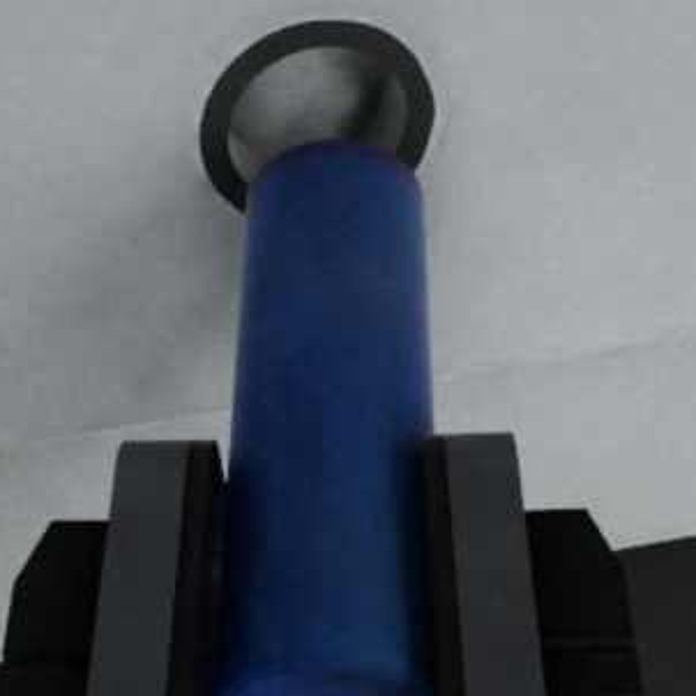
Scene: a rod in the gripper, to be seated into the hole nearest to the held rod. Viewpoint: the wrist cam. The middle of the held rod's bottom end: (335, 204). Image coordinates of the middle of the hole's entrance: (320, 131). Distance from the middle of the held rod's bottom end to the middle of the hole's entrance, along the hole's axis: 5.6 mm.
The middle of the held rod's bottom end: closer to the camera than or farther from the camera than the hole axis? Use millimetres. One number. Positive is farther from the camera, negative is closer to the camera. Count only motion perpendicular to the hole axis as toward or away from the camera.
4.1

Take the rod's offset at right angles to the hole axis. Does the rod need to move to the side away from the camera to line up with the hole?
No
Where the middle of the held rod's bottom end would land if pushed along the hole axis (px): (324, 169)

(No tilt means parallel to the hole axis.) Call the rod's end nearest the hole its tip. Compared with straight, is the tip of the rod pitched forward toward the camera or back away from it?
The tip is pitched forward toward the camera.

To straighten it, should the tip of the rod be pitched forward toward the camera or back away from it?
The tip should be pitched back away from the camera.
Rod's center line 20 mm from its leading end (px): (334, 370)
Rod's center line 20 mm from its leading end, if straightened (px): (384, 348)
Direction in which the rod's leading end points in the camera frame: [0.00, -0.77, 0.64]
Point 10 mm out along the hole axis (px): (341, 194)
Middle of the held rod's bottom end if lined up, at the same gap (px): (332, 166)
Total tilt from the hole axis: 13.2°
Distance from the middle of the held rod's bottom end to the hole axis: 4.2 mm
